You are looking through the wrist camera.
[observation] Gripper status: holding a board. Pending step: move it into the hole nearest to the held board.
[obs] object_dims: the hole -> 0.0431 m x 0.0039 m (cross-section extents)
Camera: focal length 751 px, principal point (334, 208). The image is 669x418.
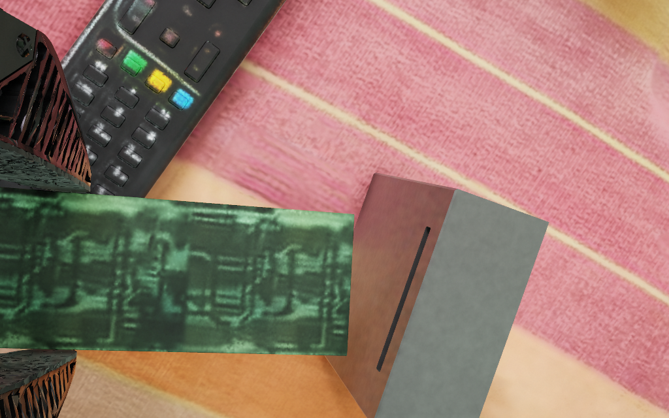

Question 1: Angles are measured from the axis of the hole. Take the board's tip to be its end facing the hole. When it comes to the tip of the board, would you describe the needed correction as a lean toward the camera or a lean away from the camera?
Toward
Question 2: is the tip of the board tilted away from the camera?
yes
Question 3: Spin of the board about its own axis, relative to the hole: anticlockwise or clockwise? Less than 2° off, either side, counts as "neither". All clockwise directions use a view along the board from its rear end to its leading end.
anticlockwise
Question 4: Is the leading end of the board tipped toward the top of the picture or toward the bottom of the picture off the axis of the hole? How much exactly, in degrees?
14° up
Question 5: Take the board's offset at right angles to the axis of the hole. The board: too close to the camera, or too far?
Too far
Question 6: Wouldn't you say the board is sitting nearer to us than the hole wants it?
No
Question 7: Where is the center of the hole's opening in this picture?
(403, 298)
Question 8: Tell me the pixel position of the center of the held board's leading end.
(350, 284)
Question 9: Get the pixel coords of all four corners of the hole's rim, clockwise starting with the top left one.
(426, 226), (430, 227), (379, 372), (376, 368)
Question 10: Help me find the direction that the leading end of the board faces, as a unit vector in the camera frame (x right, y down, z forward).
[0.96, 0.07, 0.27]
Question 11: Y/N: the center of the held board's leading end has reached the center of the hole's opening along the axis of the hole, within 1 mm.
no
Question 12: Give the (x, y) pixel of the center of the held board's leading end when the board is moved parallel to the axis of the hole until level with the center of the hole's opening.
(395, 298)
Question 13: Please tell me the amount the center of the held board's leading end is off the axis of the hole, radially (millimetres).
6
